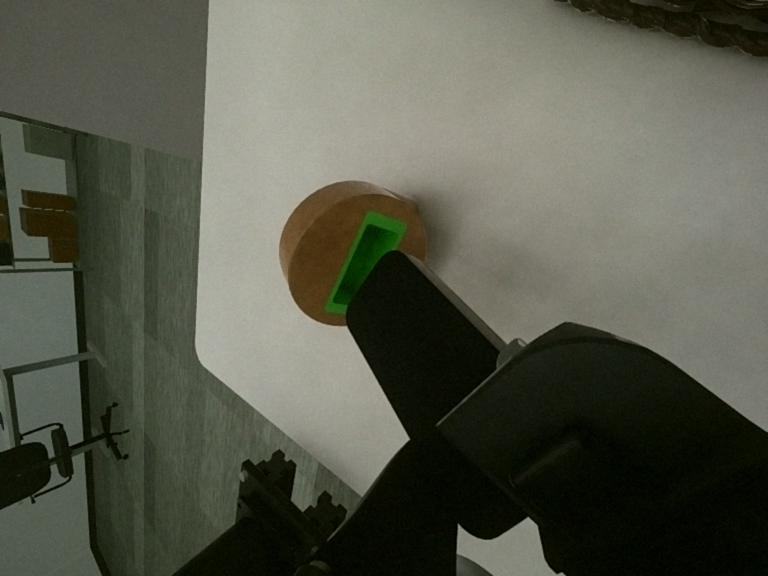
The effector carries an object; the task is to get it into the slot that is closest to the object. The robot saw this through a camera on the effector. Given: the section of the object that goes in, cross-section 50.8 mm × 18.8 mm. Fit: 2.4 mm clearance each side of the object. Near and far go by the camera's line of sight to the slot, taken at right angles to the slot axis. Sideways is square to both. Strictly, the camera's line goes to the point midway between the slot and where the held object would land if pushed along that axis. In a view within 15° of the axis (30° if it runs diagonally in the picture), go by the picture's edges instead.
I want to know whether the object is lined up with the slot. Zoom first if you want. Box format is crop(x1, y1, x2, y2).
crop(220, 100, 570, 450)
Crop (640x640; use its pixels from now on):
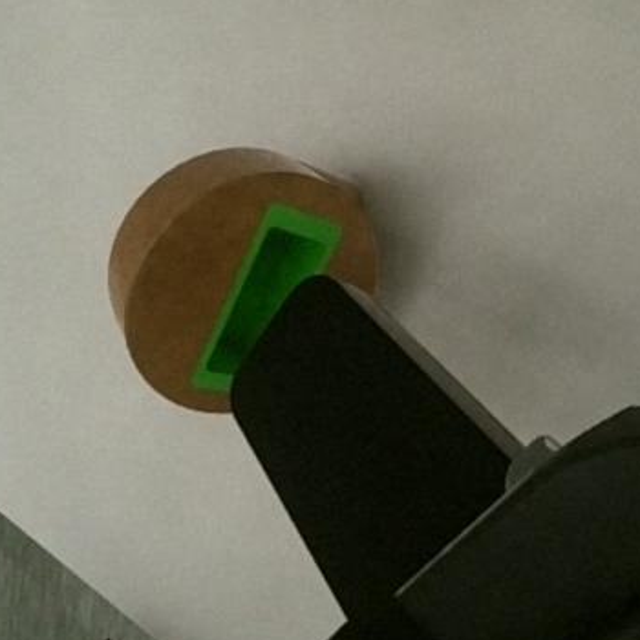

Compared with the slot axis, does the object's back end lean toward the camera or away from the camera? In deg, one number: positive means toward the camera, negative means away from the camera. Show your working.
Leading end at (283, 334)
50 mm back along its center line: (378, 460)
If it were straight, that would be at (376, 449)
The difference has a component of 11.5 px away from the camera
At about 2.25 px/mm, that's 11.5 / 2.25 = 5.1 mm
Its back end leans asin(5.1 / 50) = 6° that way, so its leading end points toward the camera
Answer: -6

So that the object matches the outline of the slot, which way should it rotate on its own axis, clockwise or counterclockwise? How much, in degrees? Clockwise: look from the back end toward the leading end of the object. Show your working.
Across its leading end, its midline runs from (249, 382) to (321, 282)
Matched to the slot, that would run from (255, 383) to (314, 280)
So it's rolled about 8° clockwise
Answer: counterclockwise, 8 degrees

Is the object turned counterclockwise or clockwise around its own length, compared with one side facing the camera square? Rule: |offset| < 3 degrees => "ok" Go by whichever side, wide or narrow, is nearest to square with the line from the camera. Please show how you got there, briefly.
Across its leading end, its midline runs from (249, 382) to (321, 282)
Square to the camera, that would run from (232, 373) to (335, 295)
So it's rolled about 25° counterclockwise
Answer: counterclockwise

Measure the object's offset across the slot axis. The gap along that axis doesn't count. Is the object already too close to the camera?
Yes

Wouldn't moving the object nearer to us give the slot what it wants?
No

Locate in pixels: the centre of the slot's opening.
(264, 309)

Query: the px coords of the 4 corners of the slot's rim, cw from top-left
(270, 224), (328, 244), (260, 379), (203, 371)

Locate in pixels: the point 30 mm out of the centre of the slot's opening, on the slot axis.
(305, 359)

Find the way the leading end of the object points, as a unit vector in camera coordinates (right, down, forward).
[-0.47, -0.61, 0.64]

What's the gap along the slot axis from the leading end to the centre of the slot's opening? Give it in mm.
21.5 mm

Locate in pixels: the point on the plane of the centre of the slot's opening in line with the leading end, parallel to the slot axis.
(256, 300)

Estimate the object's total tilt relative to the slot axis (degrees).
6 degrees
